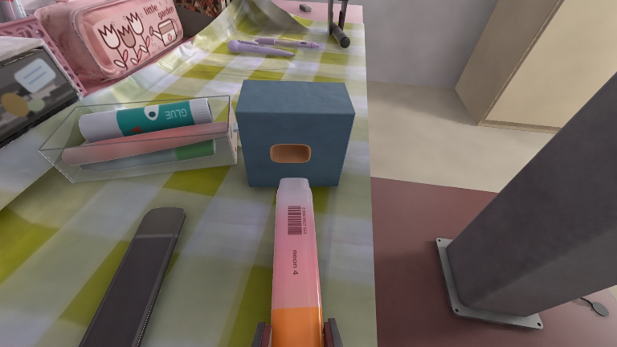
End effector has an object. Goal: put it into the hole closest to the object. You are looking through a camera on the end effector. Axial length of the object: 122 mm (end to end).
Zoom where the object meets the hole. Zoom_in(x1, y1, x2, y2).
zoom_in(130, 90, 360, 320)
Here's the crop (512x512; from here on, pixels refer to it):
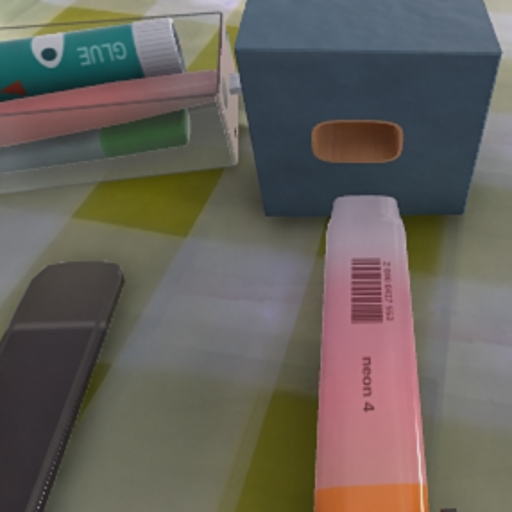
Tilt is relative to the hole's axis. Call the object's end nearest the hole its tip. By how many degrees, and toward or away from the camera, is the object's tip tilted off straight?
2.7 degrees, toward the camera.
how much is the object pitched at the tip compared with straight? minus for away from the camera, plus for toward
+2.7°
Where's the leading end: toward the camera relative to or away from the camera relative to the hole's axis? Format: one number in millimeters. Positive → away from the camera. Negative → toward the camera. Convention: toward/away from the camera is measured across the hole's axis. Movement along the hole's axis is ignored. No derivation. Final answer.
2.8
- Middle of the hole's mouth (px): (357, 142)
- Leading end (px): (365, 205)
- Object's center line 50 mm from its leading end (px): (368, 345)
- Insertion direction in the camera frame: [-0.06, -0.73, 0.68]
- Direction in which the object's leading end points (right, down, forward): [-0.06, -0.76, 0.65]
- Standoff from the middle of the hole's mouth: 28.7 mm
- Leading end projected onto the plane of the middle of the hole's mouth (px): (363, 147)
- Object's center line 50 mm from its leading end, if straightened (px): (369, 341)
